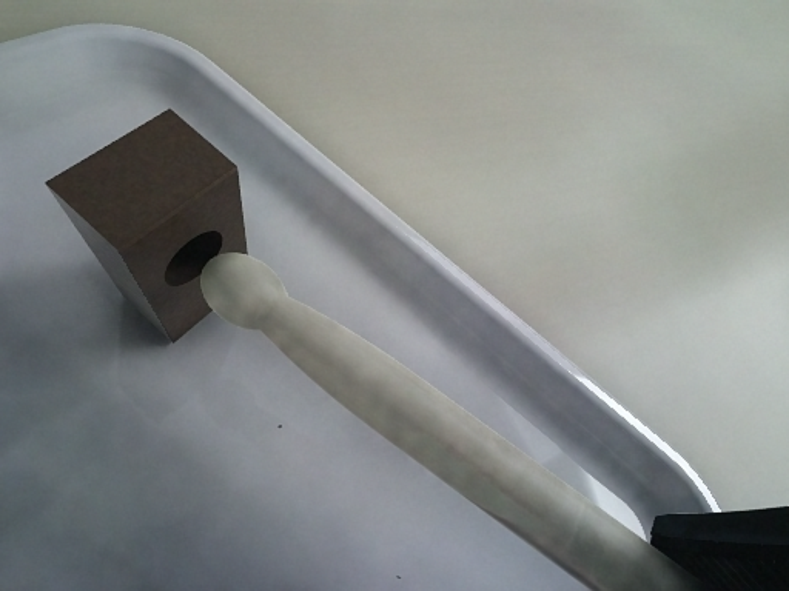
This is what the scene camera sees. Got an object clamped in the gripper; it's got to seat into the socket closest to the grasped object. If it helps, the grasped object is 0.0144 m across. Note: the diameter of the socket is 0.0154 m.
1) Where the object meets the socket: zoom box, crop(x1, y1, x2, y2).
crop(150, 120, 490, 460)
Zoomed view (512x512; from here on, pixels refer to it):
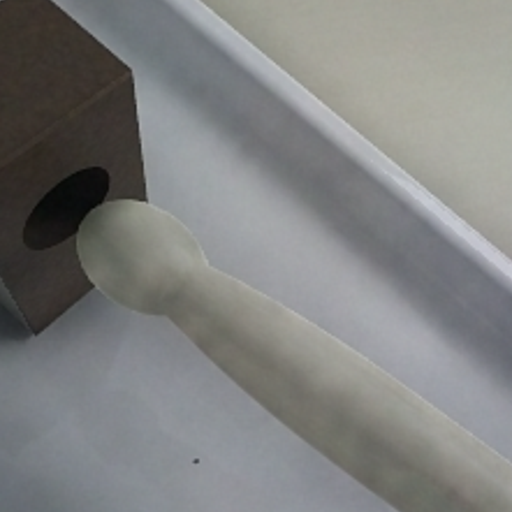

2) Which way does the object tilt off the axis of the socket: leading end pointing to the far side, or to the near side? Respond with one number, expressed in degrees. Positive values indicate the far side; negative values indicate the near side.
-1

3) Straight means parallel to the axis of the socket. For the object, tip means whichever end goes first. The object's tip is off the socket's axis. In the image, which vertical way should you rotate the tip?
Up

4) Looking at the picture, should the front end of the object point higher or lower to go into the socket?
higher

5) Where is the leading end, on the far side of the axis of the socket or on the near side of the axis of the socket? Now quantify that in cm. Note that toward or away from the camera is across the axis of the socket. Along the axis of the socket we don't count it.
0.21 cm to the near side

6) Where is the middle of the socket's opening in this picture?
(68, 209)

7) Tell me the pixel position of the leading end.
(88, 217)

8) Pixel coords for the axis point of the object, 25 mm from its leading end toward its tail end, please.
(230, 322)

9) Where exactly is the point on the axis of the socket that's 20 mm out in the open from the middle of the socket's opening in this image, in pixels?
(168, 300)

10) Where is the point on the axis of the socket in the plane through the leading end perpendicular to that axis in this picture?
(87, 226)

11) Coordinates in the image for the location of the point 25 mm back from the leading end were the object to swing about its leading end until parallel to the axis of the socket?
(218, 335)

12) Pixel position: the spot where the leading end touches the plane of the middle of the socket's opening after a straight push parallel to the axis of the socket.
(68, 199)
